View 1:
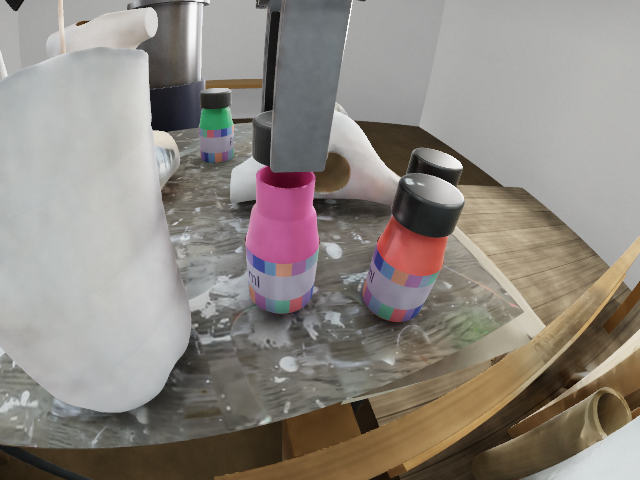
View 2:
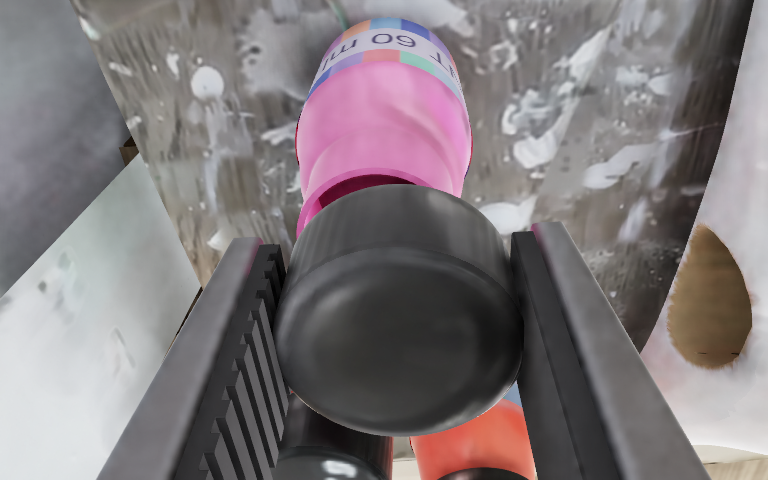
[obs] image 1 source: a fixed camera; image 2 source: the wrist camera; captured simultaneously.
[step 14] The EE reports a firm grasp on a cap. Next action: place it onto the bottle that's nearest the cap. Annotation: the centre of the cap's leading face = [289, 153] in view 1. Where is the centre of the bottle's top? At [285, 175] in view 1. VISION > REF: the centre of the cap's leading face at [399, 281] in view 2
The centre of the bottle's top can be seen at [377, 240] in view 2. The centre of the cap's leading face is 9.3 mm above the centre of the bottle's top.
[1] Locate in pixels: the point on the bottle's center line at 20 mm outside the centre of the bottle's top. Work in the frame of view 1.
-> [288, 134]
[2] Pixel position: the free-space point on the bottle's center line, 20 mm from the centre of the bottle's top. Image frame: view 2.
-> [371, 316]
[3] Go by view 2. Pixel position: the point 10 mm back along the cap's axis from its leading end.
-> [399, 321]
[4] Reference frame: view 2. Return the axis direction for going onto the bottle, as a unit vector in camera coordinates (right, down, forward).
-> [0.03, -0.55, 0.84]
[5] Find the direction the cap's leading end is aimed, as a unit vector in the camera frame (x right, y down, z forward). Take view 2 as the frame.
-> [0.03, -0.54, 0.84]
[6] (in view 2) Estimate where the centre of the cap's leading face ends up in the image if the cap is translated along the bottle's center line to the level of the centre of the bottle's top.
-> [400, 248]
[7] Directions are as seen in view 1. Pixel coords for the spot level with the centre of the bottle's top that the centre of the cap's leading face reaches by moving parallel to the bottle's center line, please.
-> [288, 171]
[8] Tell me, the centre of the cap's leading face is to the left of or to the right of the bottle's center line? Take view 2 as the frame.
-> right
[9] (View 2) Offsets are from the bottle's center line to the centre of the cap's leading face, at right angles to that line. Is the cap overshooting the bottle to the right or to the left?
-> right
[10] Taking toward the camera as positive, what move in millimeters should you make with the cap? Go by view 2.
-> 1.5 mm
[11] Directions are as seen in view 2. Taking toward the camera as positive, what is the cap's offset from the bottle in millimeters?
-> -1.5 mm
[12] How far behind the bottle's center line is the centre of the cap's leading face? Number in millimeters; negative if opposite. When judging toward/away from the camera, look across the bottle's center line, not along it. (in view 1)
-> 4.2
